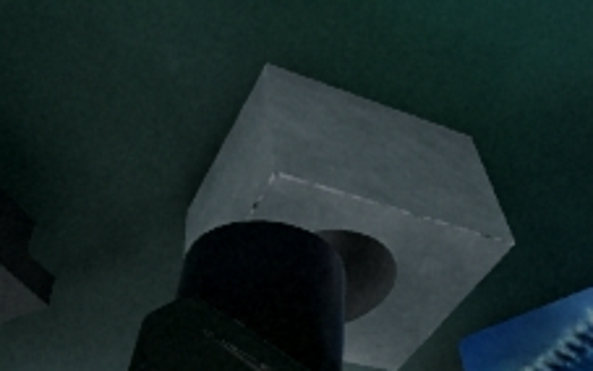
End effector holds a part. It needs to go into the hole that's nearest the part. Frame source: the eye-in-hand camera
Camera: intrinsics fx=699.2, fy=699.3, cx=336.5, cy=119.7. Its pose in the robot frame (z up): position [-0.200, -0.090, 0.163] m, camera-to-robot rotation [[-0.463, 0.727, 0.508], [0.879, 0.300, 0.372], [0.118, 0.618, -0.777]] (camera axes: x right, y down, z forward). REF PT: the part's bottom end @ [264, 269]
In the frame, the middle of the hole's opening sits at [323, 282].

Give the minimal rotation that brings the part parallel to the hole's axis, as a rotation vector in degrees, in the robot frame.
[-6, -8, 0]

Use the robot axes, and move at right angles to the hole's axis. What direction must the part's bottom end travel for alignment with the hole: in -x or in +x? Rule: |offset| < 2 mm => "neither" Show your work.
Move right ≈ 14.1 mm, along [-0.49, 0.87, 0.00]
Move away from the camera ≈ 22.6 mm, along [0.87, 0.49, 0.00]
x: 14.1 × -0.49 + 22.6 × 0.87 = 12.8 mm
=> +x

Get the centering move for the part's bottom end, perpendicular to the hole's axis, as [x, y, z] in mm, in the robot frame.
[12.9, 23.3, 0.0]

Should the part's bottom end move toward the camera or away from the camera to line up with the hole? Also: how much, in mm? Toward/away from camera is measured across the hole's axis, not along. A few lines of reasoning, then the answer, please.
Leading end at [264, 269], hole at [323, 282]
Gap along the axis ≈ 12.5 mm
Pushed straight in, it lands at [262, 229]
Its miss has a component of 58.7 px toward the camera
Scale that way ≈ 2.6 px/mm
Offset = 58.7 / 2.6 = 22.6 mm
=> away, 22.6 mm

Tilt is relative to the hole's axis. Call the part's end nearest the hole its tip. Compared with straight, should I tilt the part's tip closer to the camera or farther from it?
Farther from the camera.

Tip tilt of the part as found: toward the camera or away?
As found, the tip is tilted 4° toward the camera.

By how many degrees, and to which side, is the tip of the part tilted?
9° to the right

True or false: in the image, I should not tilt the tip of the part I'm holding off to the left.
False

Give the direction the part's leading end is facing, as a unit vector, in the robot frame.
[-0.14, 0.10, -0.99]

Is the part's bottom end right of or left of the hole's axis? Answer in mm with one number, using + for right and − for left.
-14.1

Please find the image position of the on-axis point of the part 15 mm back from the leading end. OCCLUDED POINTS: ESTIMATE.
[256, 328]

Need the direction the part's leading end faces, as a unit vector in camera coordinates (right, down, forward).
[0.04, -0.68, 0.73]

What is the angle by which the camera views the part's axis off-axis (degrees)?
56 degrees

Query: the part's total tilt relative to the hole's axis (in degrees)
10 degrees
